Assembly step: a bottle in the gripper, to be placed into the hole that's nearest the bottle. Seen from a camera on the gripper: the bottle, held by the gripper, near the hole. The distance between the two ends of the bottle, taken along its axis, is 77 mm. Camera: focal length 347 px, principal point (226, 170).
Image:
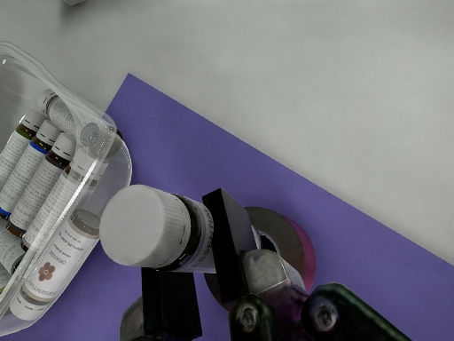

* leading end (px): (238, 246)
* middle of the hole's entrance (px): (251, 261)
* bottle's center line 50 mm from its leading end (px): (182, 234)
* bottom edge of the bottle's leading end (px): (238, 273)
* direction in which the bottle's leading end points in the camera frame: [0.40, 0.27, 0.88]
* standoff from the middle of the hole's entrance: 8.3 mm
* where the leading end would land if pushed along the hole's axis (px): (245, 247)
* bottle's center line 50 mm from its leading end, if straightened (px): (179, 243)

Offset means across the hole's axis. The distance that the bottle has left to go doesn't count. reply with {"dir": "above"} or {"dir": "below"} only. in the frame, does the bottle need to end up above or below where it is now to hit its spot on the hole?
{"dir": "below"}

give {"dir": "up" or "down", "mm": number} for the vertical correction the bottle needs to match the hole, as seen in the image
{"dir": "down", "mm": 6.5}

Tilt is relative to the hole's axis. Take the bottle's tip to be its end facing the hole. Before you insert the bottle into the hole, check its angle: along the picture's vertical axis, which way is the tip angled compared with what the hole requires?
Down

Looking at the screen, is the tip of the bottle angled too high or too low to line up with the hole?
Too low

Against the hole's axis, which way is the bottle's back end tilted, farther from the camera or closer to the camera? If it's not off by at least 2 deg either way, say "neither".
neither

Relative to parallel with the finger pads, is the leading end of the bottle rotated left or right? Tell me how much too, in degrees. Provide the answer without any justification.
0 deg

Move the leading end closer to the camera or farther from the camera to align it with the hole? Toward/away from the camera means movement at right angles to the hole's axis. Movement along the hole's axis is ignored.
closer
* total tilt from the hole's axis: 4 deg
